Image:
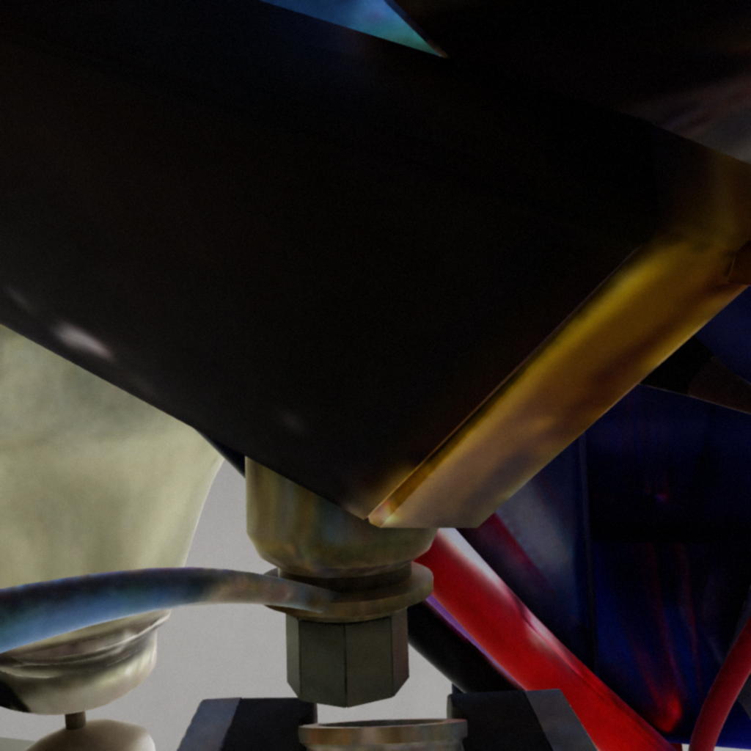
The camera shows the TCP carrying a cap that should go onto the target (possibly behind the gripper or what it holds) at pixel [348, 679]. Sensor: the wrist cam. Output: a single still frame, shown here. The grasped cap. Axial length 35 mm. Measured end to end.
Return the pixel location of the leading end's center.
(382, 722)

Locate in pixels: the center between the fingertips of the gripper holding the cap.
(382, 740)

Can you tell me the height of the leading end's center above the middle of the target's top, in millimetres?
6.2 mm

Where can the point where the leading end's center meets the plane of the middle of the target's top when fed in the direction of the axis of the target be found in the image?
(381, 668)

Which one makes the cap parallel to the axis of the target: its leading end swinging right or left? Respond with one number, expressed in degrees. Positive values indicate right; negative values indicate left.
0

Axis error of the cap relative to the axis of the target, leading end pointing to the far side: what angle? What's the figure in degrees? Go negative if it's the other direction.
23

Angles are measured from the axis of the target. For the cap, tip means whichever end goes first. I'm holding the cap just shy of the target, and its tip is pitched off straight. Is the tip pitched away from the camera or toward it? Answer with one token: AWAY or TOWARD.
AWAY

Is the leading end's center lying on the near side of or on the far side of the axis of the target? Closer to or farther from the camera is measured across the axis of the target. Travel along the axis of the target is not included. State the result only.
far side

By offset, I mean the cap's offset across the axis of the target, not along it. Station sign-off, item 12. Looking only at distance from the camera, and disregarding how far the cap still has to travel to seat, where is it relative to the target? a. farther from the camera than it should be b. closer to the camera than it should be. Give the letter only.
a
